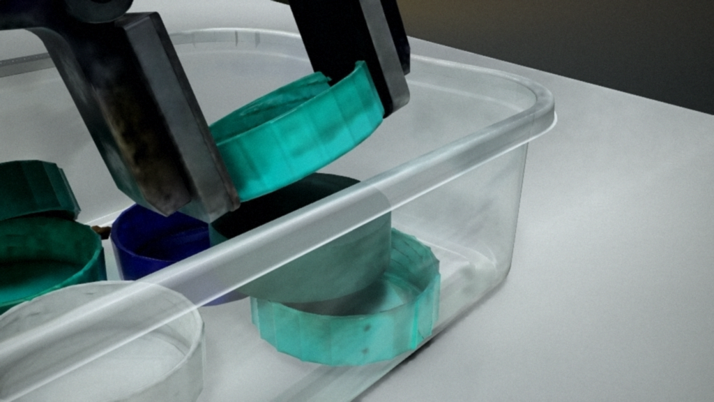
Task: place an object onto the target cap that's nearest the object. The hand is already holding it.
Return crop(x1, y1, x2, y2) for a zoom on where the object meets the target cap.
crop(70, 10, 430, 370)
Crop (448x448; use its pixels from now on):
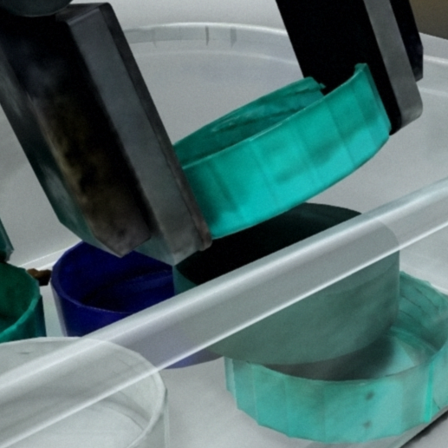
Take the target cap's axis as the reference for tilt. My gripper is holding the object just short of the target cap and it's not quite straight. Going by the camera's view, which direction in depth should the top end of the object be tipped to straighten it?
Toward the camera
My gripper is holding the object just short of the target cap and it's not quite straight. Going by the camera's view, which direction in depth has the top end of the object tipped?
Away from the camera
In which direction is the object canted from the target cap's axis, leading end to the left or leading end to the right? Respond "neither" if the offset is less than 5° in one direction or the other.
right
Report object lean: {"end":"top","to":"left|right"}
{"end":"top","to":"left"}
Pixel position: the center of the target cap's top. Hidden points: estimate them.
(286, 245)
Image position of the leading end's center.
(282, 185)
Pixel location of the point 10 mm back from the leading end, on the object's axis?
(254, 129)
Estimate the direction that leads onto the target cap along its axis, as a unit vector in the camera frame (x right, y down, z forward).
[0.00, 0.91, 0.41]
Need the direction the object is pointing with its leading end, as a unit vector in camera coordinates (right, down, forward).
[0.42, 0.86, 0.28]
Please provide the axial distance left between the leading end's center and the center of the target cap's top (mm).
10.7
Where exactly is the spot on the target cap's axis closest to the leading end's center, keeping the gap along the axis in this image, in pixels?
(284, 185)
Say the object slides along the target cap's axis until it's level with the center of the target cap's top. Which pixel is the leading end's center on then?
(284, 245)
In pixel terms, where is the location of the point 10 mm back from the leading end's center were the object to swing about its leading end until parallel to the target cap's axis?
(280, 125)
